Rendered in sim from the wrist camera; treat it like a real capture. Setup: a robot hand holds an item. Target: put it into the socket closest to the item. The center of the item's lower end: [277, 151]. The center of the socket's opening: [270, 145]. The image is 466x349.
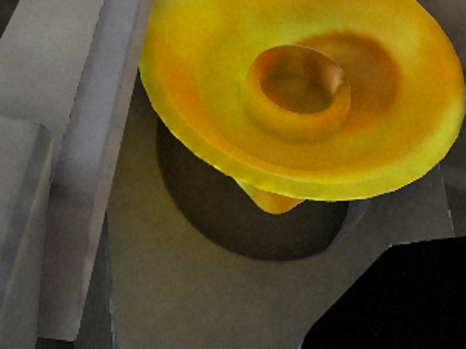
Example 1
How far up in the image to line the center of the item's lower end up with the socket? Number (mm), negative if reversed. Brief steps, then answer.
Lower end at [277, 151], socket at [270, 145]
Gap along the axis ≈ 4.7 mm
Pushed straight in, it lands at [267, 163]
Its miss has a component of 18.9 px down in the image
Scale that way ≈ 7.49 px/mm
Offset = 18.9 / 7.49 = 2.5 mm
Final answer: 2.5

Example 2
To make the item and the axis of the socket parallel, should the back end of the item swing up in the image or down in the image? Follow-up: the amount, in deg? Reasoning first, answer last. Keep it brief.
Lower end at [277, 151]
10 mm back along its center line: [294, 98]
If it were straight, that would be at [303, 122]
The difference has a component of 25.1 px up in the image
At about 8.09 px/mm, that's 25.1 / 8.09 = 3.1 mm
Its back end leans asin(3.1 / 10) = 18° that way, so its lower end points down in the image
Final answer: 18° down

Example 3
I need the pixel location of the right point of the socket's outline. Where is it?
[378, 158]

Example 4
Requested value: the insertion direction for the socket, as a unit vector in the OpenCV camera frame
[-0.32, 0.45, 0.83]

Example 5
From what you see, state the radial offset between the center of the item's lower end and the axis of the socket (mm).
2.6

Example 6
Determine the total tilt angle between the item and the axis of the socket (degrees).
19
